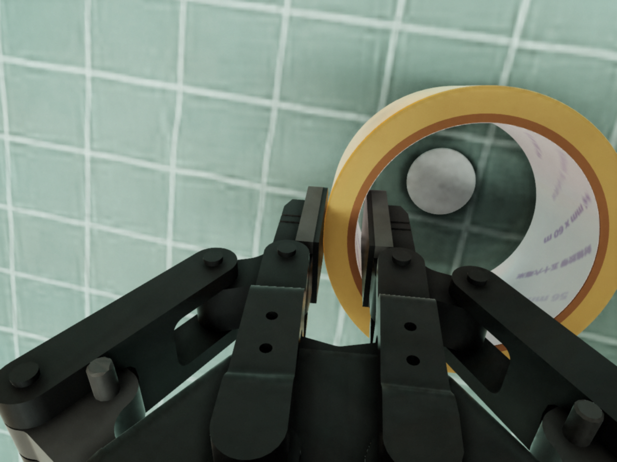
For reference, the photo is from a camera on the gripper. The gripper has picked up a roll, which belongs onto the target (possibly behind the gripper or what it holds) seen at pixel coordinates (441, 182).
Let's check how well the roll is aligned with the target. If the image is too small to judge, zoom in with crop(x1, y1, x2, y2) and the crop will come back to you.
crop(237, 0, 617, 380)
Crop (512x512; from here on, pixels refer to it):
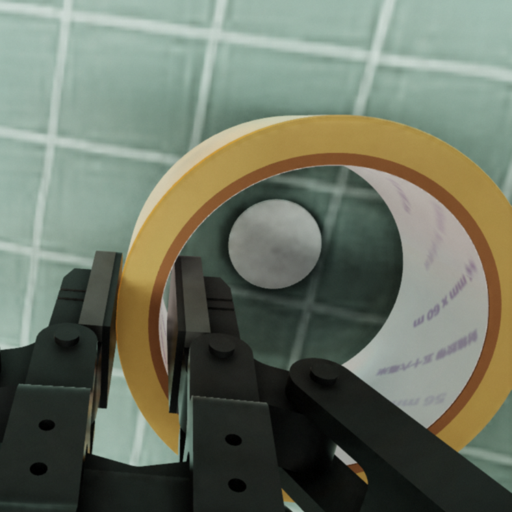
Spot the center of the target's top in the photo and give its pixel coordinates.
(274, 246)
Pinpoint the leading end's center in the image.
(278, 273)
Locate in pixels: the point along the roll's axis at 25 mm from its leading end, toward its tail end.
(294, 294)
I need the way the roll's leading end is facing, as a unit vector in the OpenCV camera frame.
[0.10, -0.29, 0.95]
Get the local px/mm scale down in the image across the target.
3.1
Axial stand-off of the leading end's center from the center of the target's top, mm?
Can't tell exactly from nearly end-on: about 0 to 20 mm. A look from the side would settle it.
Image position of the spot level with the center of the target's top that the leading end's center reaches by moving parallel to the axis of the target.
(277, 270)
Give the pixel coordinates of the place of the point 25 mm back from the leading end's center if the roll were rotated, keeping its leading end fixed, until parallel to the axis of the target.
(285, 293)
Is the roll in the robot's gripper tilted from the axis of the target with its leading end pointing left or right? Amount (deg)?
6 deg left
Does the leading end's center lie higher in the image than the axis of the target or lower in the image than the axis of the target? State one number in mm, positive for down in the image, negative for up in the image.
8
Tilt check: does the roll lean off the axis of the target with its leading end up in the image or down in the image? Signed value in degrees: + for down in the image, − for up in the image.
0
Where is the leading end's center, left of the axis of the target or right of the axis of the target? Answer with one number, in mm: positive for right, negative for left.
2
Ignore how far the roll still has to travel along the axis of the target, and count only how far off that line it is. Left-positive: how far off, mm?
-2 mm
